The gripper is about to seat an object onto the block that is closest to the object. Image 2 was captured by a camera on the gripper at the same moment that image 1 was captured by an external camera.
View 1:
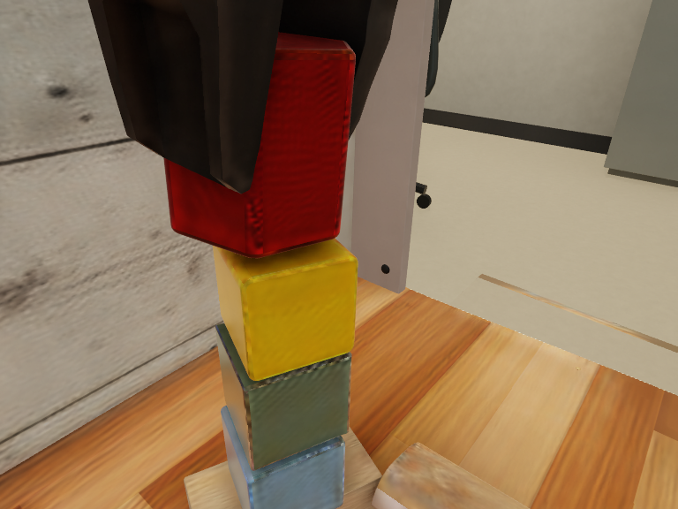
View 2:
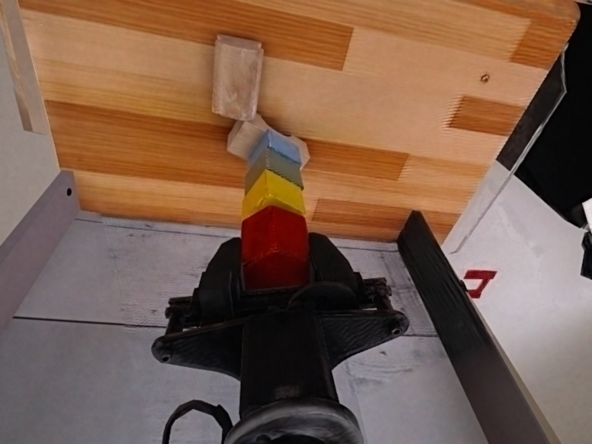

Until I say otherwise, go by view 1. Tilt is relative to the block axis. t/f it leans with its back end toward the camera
true
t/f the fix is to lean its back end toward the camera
false
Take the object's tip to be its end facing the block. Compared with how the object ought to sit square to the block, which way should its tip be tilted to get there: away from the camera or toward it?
Toward it
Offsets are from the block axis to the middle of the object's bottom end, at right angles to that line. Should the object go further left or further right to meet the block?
right
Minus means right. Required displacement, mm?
-4.8 mm
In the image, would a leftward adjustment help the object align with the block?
No
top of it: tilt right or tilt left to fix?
left
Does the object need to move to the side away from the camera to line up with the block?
No
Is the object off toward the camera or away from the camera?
away from the camera
